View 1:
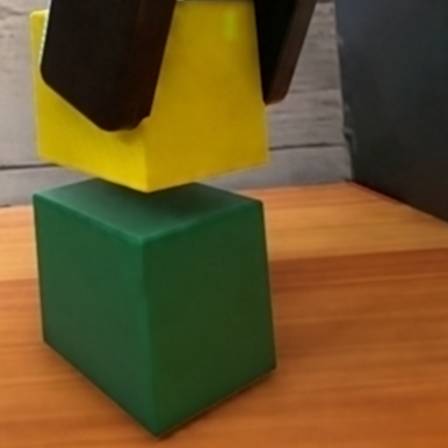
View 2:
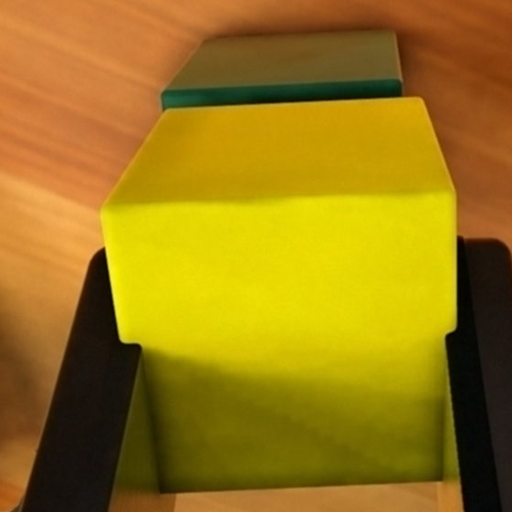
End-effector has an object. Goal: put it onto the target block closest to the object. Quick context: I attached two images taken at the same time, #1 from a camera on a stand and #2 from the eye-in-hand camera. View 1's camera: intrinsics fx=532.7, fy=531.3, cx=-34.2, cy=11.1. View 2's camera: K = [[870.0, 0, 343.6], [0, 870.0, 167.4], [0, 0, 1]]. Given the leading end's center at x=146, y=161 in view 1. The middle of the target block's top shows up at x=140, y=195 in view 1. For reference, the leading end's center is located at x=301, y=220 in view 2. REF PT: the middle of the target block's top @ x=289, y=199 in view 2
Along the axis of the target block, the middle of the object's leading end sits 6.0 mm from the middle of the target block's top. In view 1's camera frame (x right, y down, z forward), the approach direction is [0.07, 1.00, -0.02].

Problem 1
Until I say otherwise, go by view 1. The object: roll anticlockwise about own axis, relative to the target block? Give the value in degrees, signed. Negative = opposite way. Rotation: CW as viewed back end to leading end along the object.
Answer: 0

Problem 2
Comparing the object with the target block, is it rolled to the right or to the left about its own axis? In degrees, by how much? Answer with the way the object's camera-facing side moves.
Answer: 0°

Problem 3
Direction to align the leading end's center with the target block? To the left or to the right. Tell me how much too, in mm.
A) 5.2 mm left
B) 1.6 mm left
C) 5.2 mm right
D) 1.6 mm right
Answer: B

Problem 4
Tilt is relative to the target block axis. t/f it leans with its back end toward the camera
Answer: false

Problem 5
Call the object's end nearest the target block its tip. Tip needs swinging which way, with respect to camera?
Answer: Away from the camera.

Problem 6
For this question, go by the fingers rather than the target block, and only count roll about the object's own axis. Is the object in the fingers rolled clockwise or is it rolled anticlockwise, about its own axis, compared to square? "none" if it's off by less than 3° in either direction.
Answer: none

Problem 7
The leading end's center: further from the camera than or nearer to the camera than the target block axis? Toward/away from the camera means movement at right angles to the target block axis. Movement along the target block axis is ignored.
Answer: Further
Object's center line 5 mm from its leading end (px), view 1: x=144, y=134
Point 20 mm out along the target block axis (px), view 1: x=131, y=87
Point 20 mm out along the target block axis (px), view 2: x=272, y=275
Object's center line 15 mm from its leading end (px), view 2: x=296, y=279
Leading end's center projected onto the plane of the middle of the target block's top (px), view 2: x=304, y=200
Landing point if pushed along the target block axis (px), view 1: x=149, y=193
